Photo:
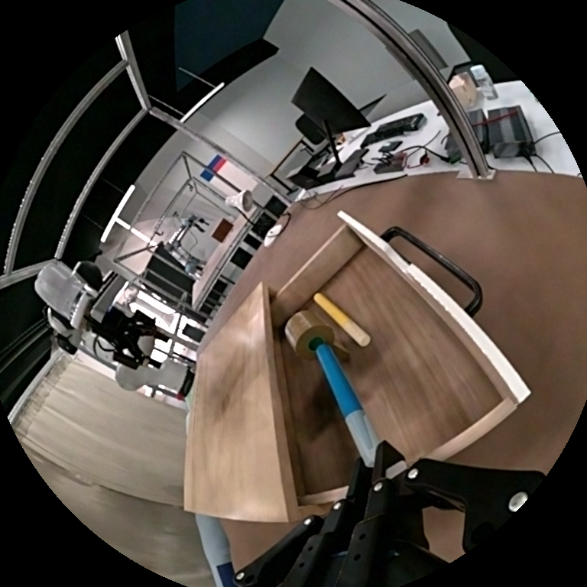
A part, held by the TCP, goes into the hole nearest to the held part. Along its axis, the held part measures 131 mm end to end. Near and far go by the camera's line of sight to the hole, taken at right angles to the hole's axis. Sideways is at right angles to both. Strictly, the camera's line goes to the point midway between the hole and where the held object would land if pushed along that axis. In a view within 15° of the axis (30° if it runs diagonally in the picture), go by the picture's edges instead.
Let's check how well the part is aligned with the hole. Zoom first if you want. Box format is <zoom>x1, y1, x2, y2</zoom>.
<zoom>280, 300, 380, 400</zoom>
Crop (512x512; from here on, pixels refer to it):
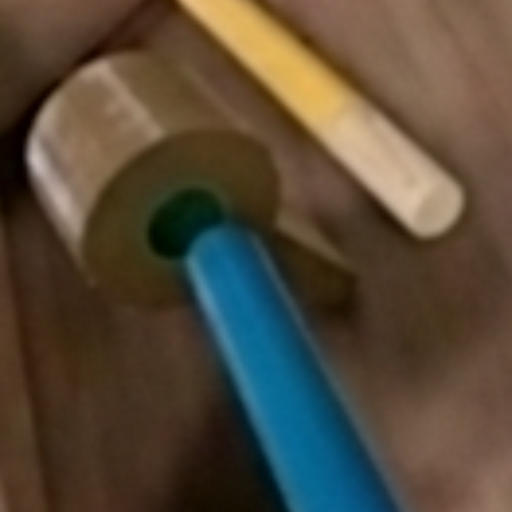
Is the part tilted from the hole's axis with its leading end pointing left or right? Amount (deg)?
right, 8 degrees
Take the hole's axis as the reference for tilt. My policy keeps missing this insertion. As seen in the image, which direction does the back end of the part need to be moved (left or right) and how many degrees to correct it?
Right, 8 degrees
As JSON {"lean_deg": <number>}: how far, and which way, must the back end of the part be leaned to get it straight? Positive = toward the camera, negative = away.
{"lean_deg": -8}
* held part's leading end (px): (218, 249)
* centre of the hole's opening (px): (185, 224)
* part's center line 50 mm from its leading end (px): (297, 413)
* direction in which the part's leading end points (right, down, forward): [-0.15, -0.33, 0.93]
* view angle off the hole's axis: 43 degrees
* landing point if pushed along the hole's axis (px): (195, 219)
